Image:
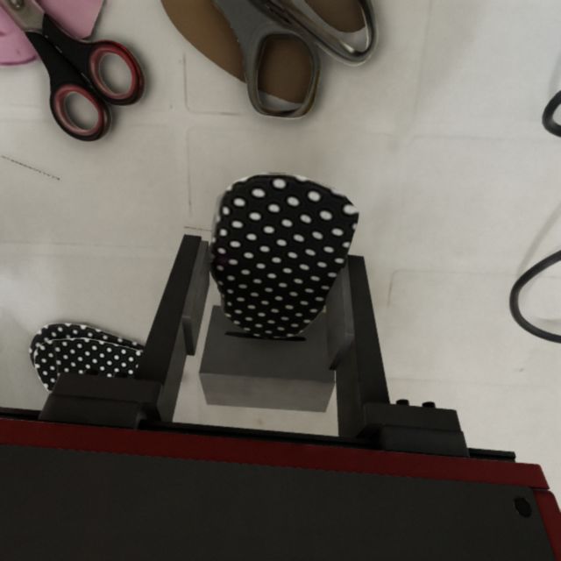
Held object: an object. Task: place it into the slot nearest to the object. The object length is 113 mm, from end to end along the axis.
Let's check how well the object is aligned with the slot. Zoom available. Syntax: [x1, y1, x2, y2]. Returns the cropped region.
[130, 50, 460, 380]
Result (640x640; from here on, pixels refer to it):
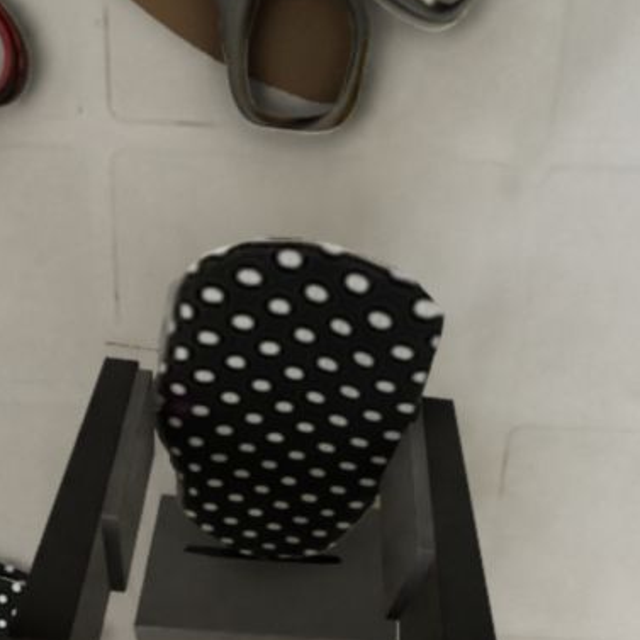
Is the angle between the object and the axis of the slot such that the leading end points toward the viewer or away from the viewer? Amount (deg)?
away, 7 degrees
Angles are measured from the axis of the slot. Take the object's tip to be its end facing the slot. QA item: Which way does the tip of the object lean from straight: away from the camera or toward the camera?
The tip leans 7° away from the camera.
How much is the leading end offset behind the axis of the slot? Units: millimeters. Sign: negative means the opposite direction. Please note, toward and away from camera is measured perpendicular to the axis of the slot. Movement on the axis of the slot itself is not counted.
-6
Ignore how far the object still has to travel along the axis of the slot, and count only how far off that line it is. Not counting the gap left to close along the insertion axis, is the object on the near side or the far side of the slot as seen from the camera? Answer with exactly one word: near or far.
near
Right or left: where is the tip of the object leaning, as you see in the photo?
left
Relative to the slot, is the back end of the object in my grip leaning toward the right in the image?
Yes
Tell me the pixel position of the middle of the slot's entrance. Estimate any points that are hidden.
(262, 555)
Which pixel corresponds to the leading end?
(261, 555)
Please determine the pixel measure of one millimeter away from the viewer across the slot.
2.9
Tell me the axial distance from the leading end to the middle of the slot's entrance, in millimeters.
10 mm
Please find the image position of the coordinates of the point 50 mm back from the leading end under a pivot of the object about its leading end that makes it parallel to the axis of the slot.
(263, 439)
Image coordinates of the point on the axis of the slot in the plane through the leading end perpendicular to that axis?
(263, 536)
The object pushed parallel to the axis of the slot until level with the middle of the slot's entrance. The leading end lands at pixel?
(261, 573)
